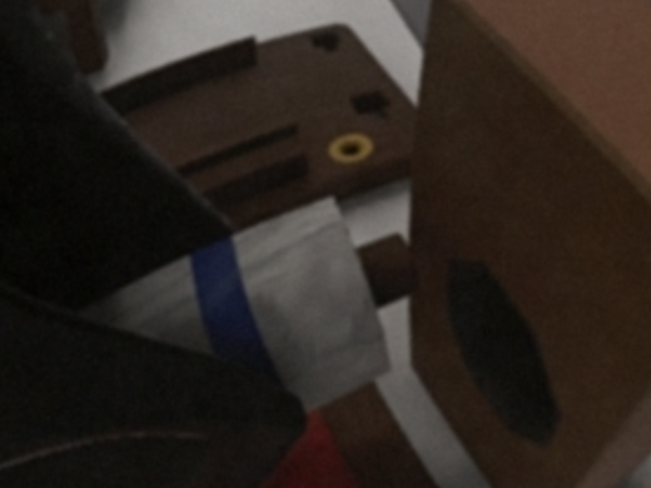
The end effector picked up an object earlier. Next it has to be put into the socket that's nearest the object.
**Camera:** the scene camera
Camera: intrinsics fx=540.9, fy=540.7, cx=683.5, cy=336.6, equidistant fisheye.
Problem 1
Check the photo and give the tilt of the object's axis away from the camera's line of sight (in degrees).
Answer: 78 degrees

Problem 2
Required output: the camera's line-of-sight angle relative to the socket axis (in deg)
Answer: 69 degrees

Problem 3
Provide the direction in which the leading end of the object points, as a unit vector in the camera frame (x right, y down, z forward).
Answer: [0.71, -0.39, 0.58]

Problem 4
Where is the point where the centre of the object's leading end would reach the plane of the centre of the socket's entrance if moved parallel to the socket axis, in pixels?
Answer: [446, 247]

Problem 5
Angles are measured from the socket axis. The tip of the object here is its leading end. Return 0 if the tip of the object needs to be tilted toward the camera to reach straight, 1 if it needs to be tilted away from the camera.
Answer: 1

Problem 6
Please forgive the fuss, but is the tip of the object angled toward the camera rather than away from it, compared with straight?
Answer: Yes

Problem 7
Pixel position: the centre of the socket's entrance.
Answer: [495, 355]

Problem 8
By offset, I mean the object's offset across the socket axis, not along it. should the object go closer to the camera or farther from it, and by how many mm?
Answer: closer to the camera, 1.5 mm

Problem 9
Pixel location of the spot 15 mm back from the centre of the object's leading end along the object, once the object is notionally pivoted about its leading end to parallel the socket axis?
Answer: [311, 303]

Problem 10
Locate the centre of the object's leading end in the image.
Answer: [407, 262]

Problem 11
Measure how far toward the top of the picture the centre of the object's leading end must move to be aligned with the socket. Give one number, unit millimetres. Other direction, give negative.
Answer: -17.3

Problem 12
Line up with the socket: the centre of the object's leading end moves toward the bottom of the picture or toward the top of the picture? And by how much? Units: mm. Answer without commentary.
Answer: Down, 17.3 mm

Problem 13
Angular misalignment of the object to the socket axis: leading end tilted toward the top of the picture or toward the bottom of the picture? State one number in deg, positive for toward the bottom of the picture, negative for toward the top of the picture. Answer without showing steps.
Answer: 1

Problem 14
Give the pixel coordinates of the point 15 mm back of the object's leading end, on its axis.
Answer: [310, 302]
